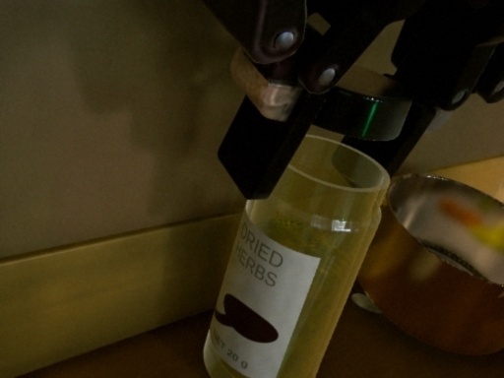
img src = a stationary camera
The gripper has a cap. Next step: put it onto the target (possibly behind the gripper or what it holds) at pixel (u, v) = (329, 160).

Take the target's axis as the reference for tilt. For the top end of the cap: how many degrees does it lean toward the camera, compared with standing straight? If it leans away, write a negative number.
-2°
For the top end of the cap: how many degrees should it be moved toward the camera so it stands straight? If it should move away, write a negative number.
+2°
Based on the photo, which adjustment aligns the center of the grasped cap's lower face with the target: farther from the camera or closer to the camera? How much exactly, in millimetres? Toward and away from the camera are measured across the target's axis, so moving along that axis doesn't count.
6 mm closer
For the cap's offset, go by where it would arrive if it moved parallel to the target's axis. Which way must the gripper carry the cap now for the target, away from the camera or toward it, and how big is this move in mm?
Toward the camera, 6 mm.
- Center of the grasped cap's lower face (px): (329, 109)
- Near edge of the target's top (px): (322, 184)
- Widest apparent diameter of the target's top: 126 px
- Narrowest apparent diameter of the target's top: 44 px
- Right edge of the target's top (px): (390, 180)
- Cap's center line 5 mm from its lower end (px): (335, 94)
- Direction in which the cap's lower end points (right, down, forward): [-0.28, 0.87, 0.41]
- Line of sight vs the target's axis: 69 deg
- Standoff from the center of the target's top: 13 mm
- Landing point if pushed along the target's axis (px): (316, 149)
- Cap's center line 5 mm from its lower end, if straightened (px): (335, 94)
